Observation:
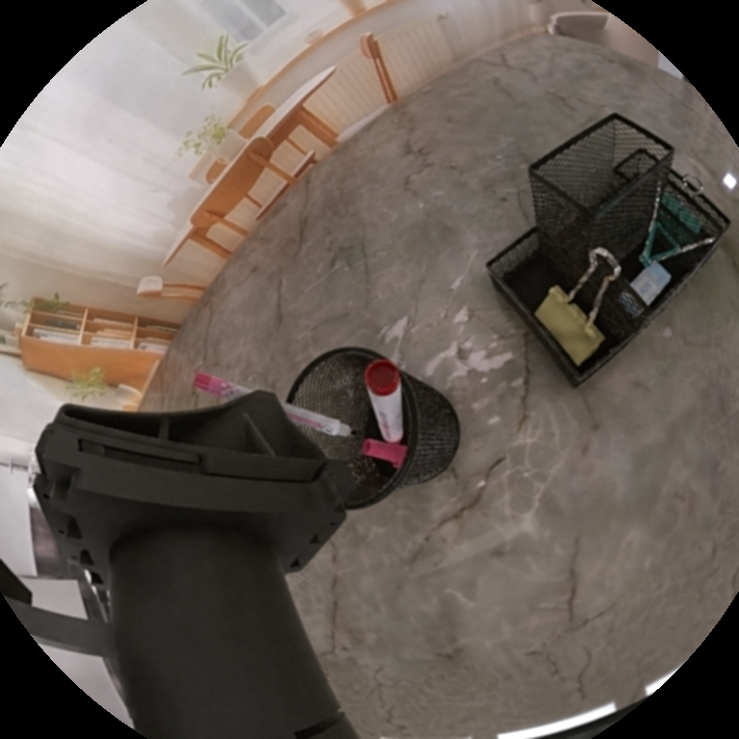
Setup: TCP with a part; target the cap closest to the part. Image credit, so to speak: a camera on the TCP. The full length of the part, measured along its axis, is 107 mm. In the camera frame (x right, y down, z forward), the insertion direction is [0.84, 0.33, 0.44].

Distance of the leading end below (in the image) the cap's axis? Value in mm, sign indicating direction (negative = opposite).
-6.5
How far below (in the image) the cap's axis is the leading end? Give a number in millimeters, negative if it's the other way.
-6.5
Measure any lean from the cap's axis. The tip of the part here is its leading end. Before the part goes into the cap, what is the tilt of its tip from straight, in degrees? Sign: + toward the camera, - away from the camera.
+2°
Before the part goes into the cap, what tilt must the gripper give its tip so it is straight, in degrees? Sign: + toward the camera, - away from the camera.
-2°
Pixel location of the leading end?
[356, 434]
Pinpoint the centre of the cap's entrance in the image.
[366, 446]
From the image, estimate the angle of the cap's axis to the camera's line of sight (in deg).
60
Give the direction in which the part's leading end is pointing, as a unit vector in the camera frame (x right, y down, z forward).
[0.84, 0.35, 0.41]
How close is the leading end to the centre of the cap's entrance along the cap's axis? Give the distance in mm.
9.4 mm
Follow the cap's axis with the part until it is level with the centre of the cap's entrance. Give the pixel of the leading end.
[368, 437]
